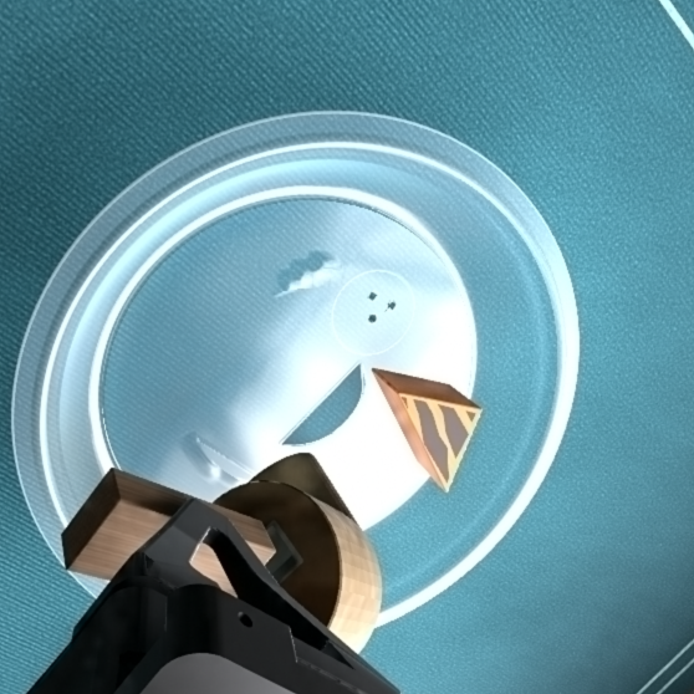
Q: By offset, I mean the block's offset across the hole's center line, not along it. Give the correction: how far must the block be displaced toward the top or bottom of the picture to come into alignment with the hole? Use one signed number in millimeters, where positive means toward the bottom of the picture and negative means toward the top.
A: +1.6 mm
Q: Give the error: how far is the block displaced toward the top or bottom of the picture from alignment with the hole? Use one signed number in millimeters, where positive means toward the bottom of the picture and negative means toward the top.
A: -1.6 mm
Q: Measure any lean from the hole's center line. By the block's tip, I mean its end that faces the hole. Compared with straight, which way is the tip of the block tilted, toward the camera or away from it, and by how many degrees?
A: Toward the camera, 19°
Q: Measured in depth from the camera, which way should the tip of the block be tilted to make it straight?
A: Away from the camera
